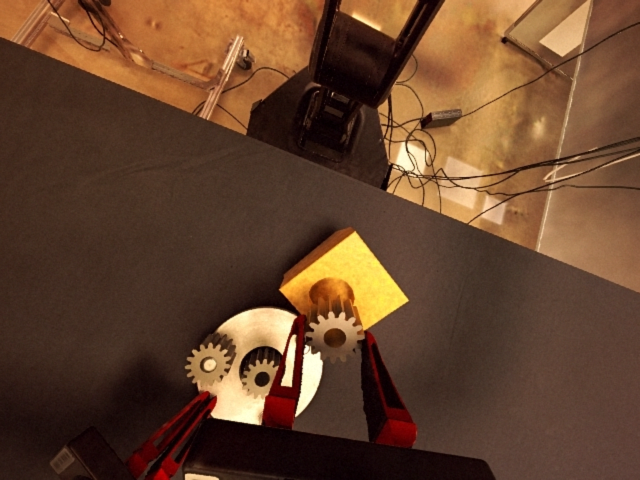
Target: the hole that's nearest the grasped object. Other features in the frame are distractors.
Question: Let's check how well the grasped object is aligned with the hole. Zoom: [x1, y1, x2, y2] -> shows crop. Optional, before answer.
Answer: [270, 250, 370, 350]
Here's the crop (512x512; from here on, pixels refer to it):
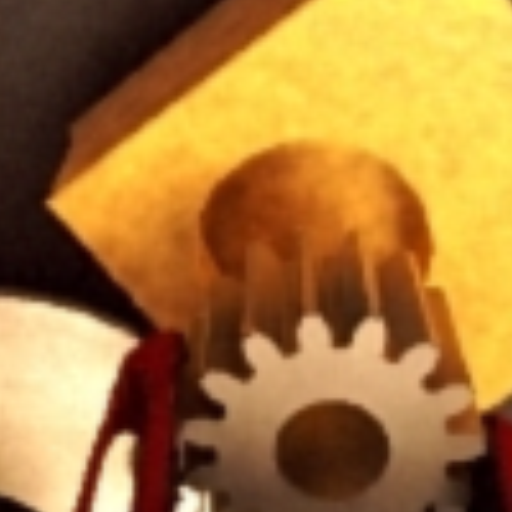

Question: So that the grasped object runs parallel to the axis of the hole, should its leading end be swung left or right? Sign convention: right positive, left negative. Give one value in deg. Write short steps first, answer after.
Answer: Leading end at [322, 344]
20 mm back along its center line: [329, 426]
If it were straight, that would be at [329, 424]
The difference has a component of 0.3 px right
At about 7.07 px/mm, that's 0.3 / 7.07 = 0.0 mm
Its tail end leans asin(0.0 / 20) = 0° that way
=> 0

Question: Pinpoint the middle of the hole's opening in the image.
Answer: [313, 251]

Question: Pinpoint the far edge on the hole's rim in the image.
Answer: [322, 358]

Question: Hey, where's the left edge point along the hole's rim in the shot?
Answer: [193, 260]

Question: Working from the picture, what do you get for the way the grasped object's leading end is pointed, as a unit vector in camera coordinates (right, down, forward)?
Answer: [0.01, -0.22, 0.98]

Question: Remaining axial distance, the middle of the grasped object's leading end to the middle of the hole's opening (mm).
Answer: 26.0 mm

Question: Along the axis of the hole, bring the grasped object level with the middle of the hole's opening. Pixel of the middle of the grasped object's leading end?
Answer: [315, 263]
